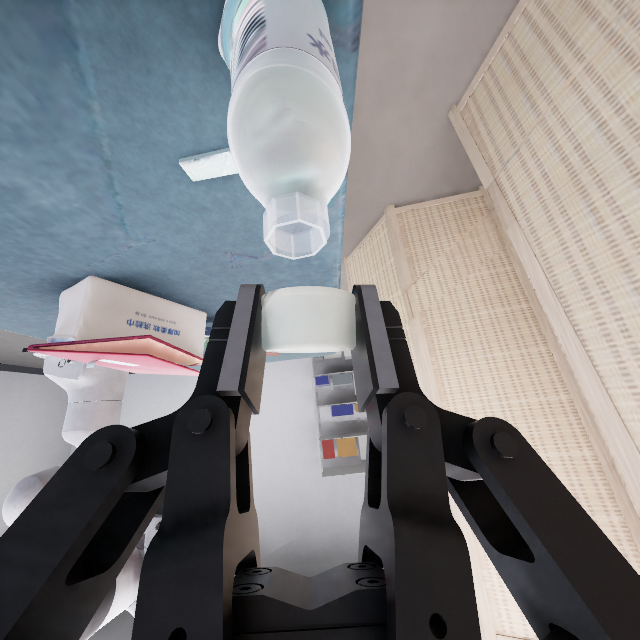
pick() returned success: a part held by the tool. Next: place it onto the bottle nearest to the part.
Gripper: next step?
Swing the part's tail end 4° right and 9° to the near side, pivoting on its leading end. Shift the part 2.7 mm left and 9.1 mm to the far side. Then slide it straight on.
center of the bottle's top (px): (296, 241)
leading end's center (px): (308, 300)
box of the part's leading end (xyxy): [261, 286, 355, 310]
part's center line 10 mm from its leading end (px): (309, 329)
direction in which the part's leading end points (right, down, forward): [-0.02, -0.98, 0.18]
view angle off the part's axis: 75°
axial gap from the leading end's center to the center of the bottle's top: 31.2 mm
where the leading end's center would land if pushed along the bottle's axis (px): (301, 226)
